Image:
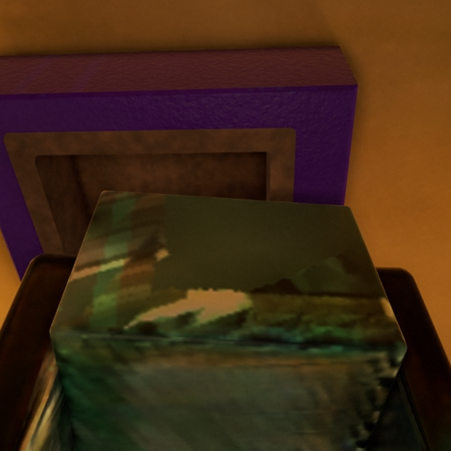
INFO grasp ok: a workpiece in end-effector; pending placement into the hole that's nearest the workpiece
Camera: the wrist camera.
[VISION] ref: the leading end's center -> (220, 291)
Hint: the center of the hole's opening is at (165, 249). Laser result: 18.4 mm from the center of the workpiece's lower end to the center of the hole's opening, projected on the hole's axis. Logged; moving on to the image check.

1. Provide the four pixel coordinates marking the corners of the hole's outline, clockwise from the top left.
(33, 155), (270, 149), (268, 322), (85, 325)
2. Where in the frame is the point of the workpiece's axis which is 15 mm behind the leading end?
(219, 362)
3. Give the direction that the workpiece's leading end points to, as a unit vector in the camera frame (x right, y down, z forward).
[-0.01, -0.57, 0.82]
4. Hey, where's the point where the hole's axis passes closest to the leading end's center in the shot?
(153, 316)
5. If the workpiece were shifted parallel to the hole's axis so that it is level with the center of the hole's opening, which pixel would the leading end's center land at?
(223, 225)
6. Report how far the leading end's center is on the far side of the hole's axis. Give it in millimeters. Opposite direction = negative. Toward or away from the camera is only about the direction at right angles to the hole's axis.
-8
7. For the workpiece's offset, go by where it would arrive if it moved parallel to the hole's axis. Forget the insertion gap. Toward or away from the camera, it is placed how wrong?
Too much toward the camera
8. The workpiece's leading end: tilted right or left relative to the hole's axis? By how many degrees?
Left, 1 degree
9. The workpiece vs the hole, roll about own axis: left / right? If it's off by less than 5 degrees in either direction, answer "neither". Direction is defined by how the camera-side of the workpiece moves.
Right
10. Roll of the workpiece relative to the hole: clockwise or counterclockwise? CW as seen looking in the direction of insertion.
Clockwise
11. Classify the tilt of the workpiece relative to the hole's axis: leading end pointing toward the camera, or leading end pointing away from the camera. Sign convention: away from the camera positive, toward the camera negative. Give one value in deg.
1
